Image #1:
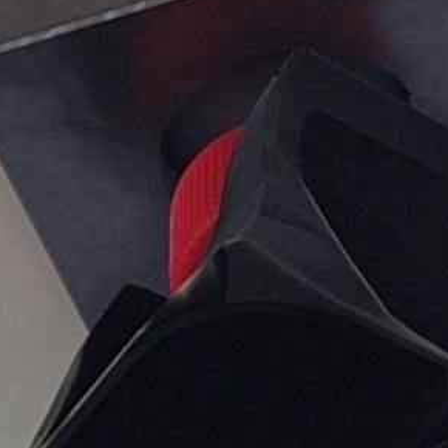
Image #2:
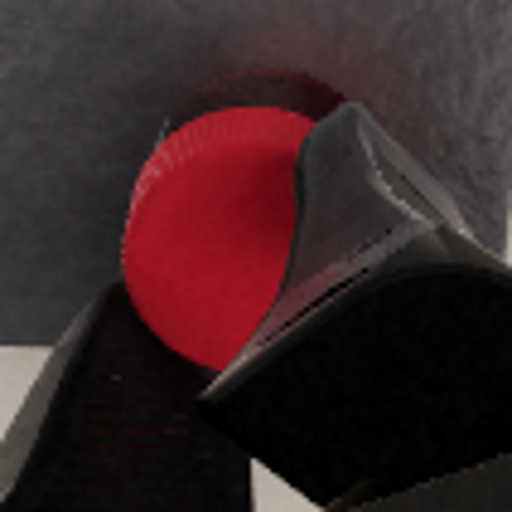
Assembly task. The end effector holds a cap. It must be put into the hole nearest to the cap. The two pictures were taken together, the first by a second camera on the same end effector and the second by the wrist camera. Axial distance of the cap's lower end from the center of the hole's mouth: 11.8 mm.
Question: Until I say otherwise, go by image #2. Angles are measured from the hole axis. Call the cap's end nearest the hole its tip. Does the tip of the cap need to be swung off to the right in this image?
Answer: Yes.
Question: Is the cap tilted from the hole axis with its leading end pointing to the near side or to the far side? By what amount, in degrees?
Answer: near side, 4.2°
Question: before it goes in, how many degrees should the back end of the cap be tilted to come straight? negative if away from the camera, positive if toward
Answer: +4.2°
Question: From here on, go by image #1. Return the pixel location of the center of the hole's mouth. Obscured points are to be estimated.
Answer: [290, 151]
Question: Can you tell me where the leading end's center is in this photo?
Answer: [306, 219]
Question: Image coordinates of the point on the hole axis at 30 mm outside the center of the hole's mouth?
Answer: [333, 344]
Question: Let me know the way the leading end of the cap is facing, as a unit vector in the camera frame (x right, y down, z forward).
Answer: [0.00, -0.61, 0.79]
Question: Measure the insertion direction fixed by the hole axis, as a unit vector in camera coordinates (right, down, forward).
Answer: [-0.12, -0.67, 0.74]
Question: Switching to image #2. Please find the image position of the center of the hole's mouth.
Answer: [267, 182]
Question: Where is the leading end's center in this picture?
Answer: [254, 219]
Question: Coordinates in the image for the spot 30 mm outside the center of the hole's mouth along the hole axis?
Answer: [233, 279]
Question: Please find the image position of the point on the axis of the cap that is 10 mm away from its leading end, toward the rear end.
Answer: [250, 260]
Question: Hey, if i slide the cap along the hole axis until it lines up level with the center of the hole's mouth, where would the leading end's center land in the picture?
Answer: [266, 184]
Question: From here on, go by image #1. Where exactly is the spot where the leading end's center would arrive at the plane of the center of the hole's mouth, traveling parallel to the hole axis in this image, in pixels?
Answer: [291, 148]
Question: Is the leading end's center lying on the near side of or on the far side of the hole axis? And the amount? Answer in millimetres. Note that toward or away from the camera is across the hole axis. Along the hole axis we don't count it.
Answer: 0 mm
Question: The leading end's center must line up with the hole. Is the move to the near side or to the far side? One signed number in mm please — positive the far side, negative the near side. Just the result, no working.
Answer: 0
